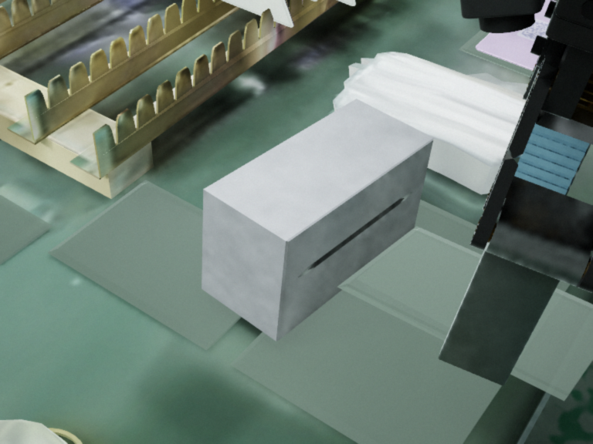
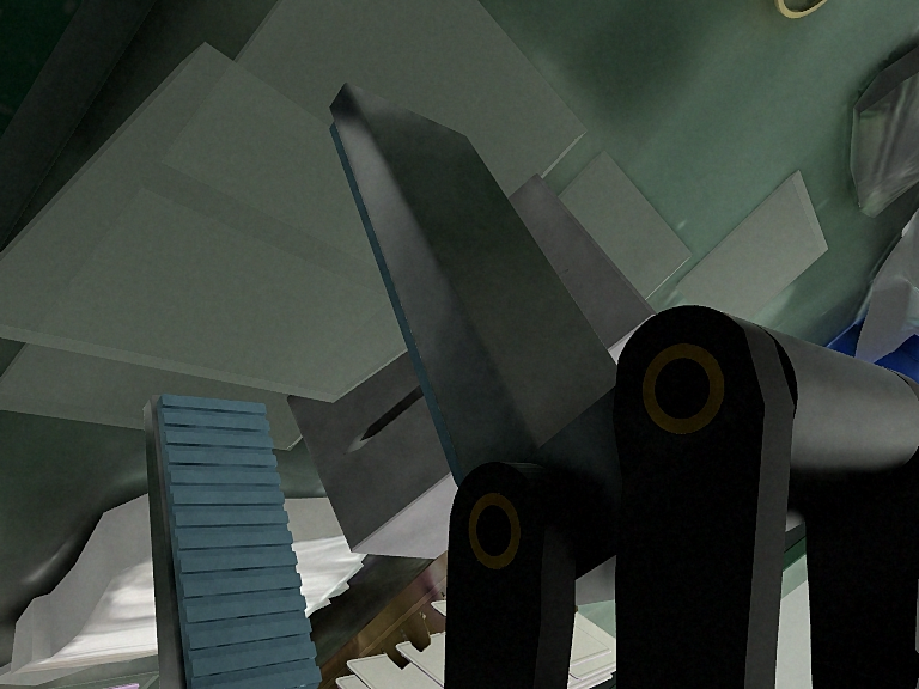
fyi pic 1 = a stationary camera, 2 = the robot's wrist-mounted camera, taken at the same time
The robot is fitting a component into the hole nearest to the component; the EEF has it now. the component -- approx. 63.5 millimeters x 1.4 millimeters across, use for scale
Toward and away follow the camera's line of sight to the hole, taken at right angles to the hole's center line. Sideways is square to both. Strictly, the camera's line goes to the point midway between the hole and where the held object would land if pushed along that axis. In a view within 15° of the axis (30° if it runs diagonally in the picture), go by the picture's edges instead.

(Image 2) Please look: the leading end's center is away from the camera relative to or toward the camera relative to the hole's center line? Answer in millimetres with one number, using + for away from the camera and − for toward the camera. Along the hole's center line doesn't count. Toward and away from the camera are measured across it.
2.3

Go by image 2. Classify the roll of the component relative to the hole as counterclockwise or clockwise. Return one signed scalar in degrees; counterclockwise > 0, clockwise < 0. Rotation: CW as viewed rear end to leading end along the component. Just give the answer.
-8

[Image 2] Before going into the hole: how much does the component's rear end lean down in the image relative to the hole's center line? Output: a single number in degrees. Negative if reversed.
5

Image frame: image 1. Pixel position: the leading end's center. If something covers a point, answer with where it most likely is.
(379, 254)

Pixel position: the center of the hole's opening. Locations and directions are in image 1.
(359, 231)

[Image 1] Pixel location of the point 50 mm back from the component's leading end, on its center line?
(491, 307)

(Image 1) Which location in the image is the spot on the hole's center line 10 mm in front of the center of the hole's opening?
(378, 243)

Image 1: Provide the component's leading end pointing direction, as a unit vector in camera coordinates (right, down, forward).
[-0.81, -0.38, 0.44]

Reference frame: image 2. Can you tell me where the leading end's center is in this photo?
(425, 337)

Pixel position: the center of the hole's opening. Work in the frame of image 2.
(451, 366)

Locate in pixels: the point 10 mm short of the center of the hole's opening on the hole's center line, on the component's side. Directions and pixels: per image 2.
(430, 355)

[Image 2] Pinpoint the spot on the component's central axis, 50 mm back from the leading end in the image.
(275, 281)

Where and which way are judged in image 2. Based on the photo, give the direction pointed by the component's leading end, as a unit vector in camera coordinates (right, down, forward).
[0.52, 0.20, 0.83]

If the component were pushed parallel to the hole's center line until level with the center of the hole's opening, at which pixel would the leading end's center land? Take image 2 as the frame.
(450, 352)

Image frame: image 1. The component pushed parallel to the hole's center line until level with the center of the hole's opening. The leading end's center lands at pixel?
(355, 240)

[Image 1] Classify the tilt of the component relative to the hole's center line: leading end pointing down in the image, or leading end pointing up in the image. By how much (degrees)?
down, 5 degrees

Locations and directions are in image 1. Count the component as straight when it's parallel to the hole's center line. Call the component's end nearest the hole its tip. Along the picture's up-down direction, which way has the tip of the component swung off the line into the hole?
Downward

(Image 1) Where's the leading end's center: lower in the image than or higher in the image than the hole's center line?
lower

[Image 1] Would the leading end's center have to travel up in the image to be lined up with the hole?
yes
